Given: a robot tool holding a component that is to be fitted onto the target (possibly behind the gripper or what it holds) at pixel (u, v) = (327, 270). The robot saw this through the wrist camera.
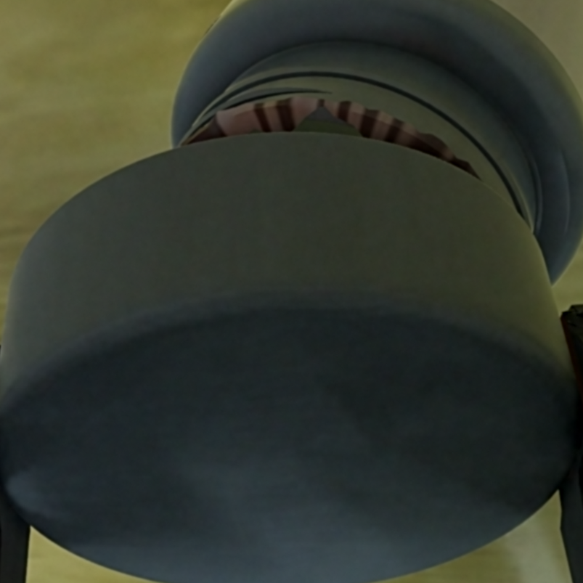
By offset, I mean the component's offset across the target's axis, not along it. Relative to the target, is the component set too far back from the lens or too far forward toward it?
Too far forward toward the lens, 1 mm.
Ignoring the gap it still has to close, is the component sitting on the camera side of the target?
Yes
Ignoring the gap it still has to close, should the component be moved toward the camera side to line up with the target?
No
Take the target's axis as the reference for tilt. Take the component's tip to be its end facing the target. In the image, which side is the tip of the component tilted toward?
Left
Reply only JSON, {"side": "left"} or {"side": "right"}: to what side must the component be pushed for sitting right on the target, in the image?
{"side": "right"}
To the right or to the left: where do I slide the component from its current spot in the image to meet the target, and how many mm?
To the right, 2 mm
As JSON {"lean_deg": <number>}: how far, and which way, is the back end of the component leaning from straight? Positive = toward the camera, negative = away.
{"lean_deg": -5}
